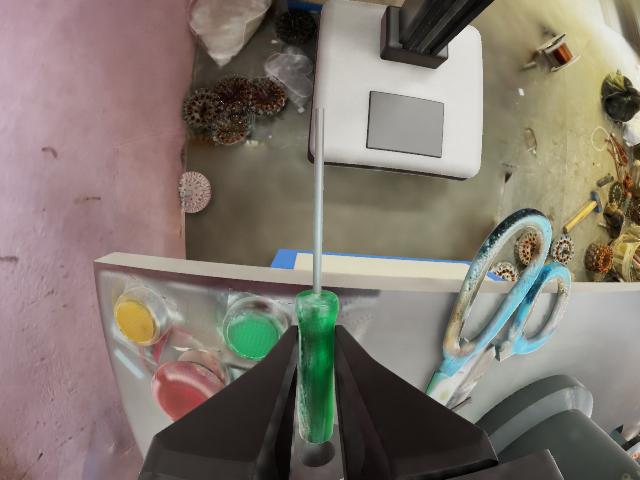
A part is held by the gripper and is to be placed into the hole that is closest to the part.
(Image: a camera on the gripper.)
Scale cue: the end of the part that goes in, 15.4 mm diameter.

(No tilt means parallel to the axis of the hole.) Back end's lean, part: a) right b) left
a

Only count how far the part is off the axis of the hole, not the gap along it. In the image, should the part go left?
Yes
